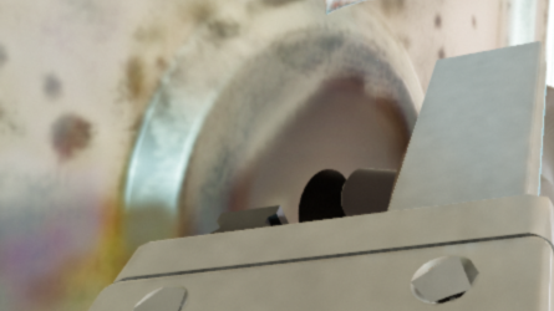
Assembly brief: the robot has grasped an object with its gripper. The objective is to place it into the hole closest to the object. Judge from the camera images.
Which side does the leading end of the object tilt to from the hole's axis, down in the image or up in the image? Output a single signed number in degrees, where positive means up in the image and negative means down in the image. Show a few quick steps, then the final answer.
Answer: Leading end at (357, 195)
10 mm back along its center line: (387, 200)
If it were straight, that would be at (387, 199)
The difference has a component of 0.5 px down in the image
At about 3.91 px/mm, that's 0.5 / 3.91 = 0.1 mm
Its tail end leans asin(0.1 / 10) = 1° that way, so its leading end points up in the image
Answer: +1
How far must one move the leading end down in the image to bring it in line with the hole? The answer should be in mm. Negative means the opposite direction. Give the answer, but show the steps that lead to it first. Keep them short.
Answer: Leading end at (357, 195), hole at (326, 208)
Gap along the axis ≈ 8.4 mm
Pushed straight in, it lands at (334, 191)
Its miss has a component of 18.2 px up in the image
Scale that way ≈ 3.73 px/mm
Offset = 18.2 / 3.73 = 4.9 mm
Answer: +4.9
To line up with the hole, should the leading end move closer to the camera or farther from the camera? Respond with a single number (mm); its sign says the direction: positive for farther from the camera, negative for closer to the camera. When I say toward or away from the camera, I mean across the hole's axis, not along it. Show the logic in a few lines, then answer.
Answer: Leading end at (357, 195), hole at (326, 208)
Gap along the axis ≈ 8.4 mm
Pushed straight in, it lands at (334, 191)
Its miss has a component of 5.1 px farther from the camera
Scale that way ≈ 2.46 px/mm
Offset = 5.1 / 2.46 = 2.1 mm
Answer: -2.1
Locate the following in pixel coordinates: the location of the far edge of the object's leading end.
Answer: (375, 198)
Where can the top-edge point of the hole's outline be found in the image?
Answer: (332, 169)
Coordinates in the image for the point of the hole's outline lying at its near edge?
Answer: (298, 204)
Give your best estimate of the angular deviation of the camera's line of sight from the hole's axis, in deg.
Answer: 49
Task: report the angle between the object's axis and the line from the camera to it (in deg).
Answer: 50
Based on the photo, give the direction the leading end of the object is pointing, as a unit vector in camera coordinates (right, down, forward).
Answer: [-0.79, -0.12, 0.60]
